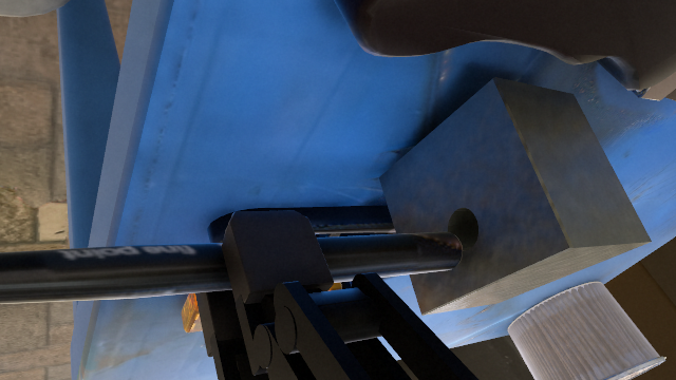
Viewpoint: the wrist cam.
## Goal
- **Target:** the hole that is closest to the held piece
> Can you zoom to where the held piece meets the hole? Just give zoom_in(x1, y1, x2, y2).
zoom_in(330, 180, 500, 350)
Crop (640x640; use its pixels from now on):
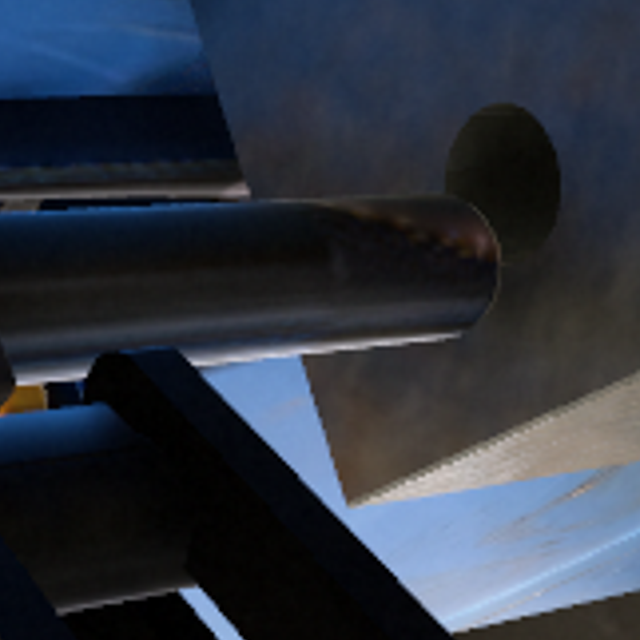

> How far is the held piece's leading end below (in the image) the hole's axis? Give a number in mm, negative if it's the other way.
6.0

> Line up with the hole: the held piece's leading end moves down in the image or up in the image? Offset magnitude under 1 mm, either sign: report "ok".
up

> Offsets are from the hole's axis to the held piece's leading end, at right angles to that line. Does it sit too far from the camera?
Yes.

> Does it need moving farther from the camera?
No.

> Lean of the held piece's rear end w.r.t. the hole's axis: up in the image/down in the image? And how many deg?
1° up

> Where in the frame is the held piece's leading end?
[459, 264]

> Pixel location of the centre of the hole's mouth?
[500, 183]

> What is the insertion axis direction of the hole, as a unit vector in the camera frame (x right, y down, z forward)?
[0.84, 0.02, 0.55]

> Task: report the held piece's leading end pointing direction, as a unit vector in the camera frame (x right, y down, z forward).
[0.84, 0.03, 0.55]

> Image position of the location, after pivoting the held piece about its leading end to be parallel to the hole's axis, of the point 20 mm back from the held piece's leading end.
[258, 278]

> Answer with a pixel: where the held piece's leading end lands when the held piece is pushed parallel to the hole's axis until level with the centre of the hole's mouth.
[480, 262]

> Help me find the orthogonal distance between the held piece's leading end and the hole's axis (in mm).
6.6
